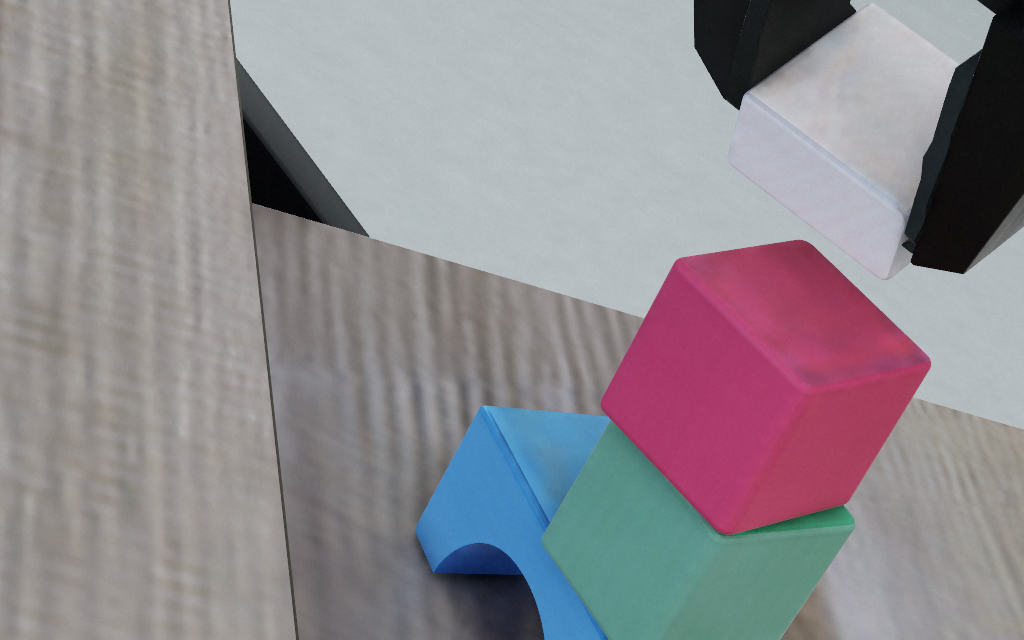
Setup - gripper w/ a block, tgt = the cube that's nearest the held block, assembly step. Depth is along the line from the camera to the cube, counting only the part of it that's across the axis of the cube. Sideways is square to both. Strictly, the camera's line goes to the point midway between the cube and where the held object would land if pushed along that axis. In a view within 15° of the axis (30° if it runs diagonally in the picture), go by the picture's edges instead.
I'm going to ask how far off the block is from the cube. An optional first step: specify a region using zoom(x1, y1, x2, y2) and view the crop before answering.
zoom(464, 0, 1024, 560)
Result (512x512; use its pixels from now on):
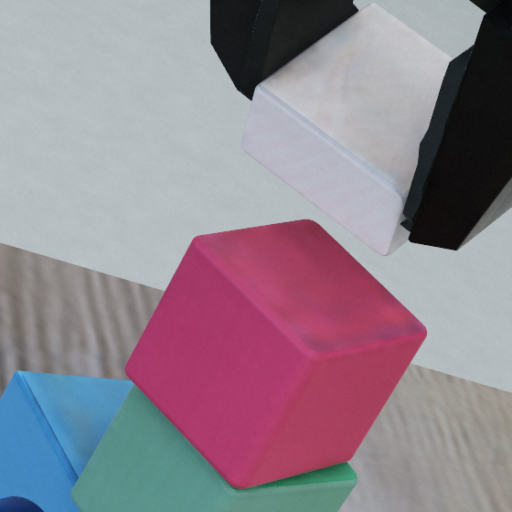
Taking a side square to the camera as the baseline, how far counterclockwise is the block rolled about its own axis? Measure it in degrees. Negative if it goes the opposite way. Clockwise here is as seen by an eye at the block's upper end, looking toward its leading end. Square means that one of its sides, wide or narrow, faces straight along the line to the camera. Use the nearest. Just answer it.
-26
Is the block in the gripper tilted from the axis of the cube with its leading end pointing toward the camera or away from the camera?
Away
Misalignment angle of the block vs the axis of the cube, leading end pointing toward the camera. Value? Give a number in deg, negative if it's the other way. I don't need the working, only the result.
-22
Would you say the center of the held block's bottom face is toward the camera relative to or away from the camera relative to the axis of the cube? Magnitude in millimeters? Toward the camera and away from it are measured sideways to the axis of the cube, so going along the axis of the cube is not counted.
Away, 10.3 mm
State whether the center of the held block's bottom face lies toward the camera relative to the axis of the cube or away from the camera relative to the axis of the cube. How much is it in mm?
Away, 10.3 mm
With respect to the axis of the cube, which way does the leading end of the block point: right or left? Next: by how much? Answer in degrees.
Right, 9°
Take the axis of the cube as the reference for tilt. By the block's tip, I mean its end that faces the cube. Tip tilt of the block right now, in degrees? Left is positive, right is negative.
-9°
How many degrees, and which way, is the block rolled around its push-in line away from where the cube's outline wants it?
10° counterclockwise.
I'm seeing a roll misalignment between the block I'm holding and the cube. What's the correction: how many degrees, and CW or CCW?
10° CW
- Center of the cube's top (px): [315, 281]
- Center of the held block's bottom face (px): [368, 160]
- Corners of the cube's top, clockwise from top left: [193, 231], [315, 213], [434, 331], [315, 356]
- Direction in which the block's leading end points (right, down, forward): [-0.11, 0.62, 0.77]
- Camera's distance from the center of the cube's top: 40.3 cm
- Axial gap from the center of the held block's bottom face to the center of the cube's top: 18.0 mm
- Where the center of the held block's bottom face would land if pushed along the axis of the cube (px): [316, 247]
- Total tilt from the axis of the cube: 23°
